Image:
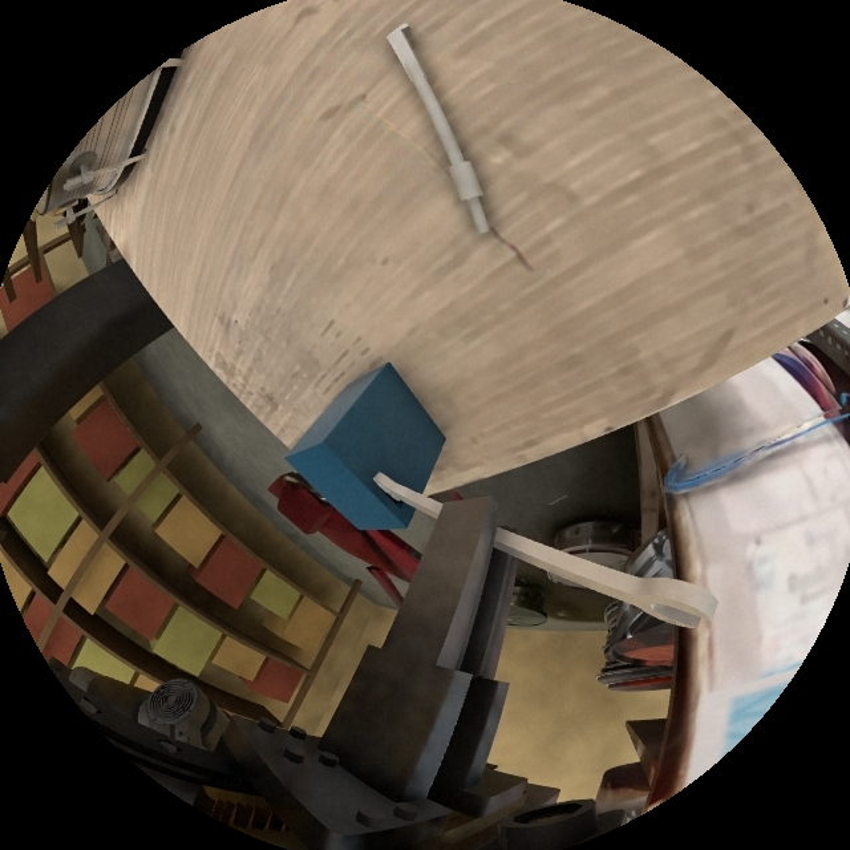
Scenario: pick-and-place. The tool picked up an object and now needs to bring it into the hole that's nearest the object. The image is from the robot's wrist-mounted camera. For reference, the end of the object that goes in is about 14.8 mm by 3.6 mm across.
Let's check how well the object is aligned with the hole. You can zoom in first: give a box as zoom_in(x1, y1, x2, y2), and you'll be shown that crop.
zoom_in(300, 360, 480, 540)
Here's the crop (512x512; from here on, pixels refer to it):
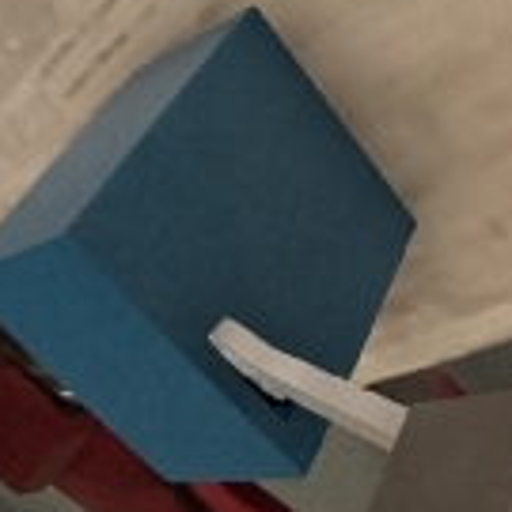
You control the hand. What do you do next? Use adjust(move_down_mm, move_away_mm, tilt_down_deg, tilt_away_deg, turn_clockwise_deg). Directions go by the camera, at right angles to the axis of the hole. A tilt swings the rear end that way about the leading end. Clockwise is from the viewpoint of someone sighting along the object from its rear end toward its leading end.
adjust(6.7, 9.3, -18, 19, 2)
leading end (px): x=232, y=349
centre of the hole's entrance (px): x=264, y=385
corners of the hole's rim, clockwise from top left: x=241, y=346, x=296, y=403, x=286, y=423, x=230, y=365
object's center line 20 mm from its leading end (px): x=294, y=380
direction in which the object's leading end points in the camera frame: [-0.55, -0.05, 0.84]
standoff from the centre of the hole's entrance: 4 mm
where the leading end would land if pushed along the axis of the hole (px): x=216, y=352
